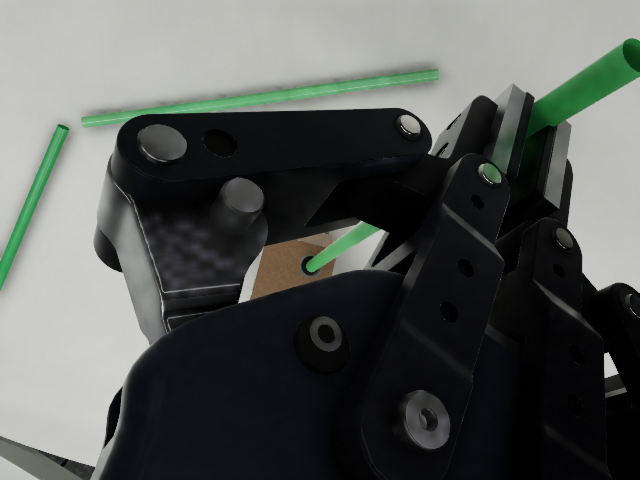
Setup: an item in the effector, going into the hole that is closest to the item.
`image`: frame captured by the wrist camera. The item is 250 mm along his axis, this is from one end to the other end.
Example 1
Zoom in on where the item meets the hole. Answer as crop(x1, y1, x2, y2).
crop(270, 220, 370, 320)
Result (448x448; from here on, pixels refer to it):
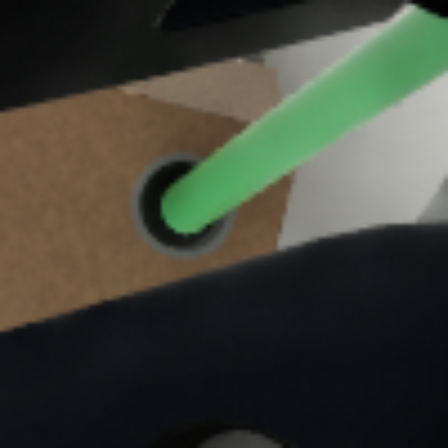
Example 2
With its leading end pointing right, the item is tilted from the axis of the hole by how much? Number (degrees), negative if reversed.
-10
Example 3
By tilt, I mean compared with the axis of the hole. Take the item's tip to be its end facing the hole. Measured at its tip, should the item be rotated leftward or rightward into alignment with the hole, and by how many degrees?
Rightward, 10°
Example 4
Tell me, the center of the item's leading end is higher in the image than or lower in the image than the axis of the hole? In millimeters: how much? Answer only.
0.2 mm lower
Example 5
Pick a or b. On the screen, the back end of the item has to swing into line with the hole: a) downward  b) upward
a
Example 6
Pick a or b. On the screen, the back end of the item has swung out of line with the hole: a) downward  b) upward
b
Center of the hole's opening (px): [183, 205]
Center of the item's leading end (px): [185, 208]
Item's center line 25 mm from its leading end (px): [233, 177]
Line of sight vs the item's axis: 18°
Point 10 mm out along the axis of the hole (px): [190, 208]
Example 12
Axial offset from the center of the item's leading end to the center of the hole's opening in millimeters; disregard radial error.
Can't tell exactly when looking along the axis: probably 0 to 17 mm. A side view would settle it.
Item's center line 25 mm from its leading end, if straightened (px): [203, 215]
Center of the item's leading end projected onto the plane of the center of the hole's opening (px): [184, 207]
